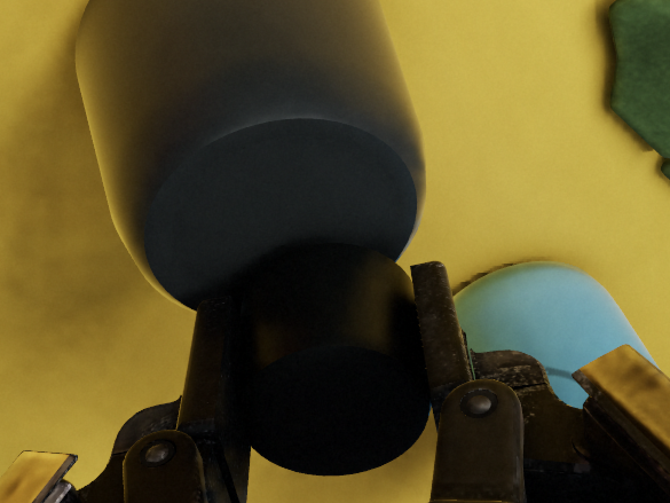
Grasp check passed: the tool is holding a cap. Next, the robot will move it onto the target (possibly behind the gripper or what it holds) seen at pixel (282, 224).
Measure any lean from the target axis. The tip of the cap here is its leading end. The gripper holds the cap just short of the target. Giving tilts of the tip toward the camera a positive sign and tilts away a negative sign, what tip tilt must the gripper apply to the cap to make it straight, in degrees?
+5°

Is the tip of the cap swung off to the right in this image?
Yes.

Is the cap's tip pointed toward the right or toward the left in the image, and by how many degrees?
Toward the right, 9°

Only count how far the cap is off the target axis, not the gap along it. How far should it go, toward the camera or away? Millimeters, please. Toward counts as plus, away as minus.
+21.6 mm

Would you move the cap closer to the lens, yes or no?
Yes

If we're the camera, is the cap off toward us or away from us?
away from us

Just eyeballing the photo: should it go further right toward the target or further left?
It should go further left.

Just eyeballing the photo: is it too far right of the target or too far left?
It's too far right.

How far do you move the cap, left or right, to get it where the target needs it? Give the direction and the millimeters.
4.6 mm left
